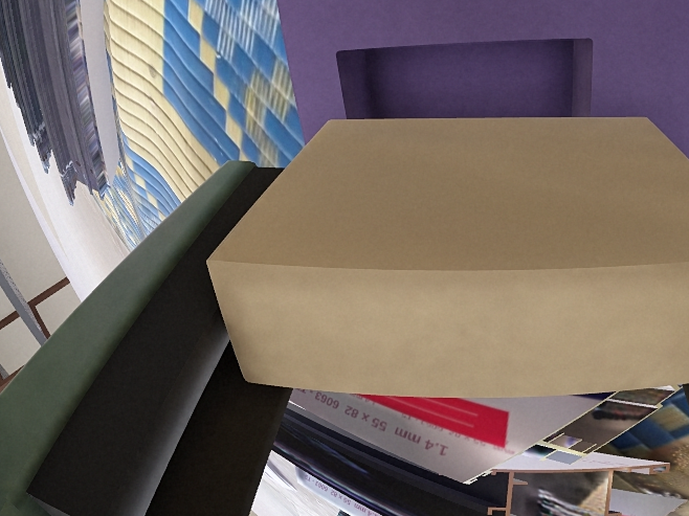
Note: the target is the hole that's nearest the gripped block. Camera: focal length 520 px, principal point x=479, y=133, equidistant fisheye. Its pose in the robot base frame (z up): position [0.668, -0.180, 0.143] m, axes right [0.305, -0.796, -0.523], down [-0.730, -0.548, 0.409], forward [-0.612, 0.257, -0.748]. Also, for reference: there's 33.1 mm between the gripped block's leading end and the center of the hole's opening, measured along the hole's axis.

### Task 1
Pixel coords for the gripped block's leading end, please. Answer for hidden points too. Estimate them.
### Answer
x=488, y=260
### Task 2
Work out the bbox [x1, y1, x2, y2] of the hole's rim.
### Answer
[335, 38, 593, 250]
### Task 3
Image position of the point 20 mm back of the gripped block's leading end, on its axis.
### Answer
x=491, y=342
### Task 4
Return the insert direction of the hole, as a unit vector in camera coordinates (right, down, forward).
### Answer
[0.01, -0.46, 0.89]
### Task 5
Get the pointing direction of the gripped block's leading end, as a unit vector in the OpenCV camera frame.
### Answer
[0.00, -0.32, 0.95]
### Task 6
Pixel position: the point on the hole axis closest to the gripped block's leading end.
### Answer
x=466, y=259
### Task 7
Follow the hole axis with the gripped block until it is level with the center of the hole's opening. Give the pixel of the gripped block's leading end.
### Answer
x=487, y=157
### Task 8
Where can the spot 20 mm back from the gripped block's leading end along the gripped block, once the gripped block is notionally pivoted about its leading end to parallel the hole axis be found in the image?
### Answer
x=490, y=358
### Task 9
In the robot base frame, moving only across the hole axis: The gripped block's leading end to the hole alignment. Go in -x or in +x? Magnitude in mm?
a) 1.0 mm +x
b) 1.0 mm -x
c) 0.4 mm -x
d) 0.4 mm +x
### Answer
b
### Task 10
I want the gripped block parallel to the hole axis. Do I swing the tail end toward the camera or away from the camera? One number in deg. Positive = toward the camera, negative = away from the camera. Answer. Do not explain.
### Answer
-9
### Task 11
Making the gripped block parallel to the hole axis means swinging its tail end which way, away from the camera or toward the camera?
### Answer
Away
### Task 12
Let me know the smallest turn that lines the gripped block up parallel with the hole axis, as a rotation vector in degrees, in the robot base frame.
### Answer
[3, -7, -5]
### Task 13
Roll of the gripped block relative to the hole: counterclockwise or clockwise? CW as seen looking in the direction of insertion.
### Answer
Clockwise
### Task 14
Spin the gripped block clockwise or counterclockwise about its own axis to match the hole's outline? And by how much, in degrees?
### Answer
2 degrees counterclockwise
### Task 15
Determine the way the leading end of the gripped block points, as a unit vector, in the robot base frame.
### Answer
[-0.35, 0.42, -0.84]
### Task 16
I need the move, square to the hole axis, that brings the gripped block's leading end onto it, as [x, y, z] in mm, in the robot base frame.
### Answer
[-1.0, 3.0, 1.9]
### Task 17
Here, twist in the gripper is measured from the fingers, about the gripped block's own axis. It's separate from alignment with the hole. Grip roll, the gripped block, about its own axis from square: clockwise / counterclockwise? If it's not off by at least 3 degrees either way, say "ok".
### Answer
ok
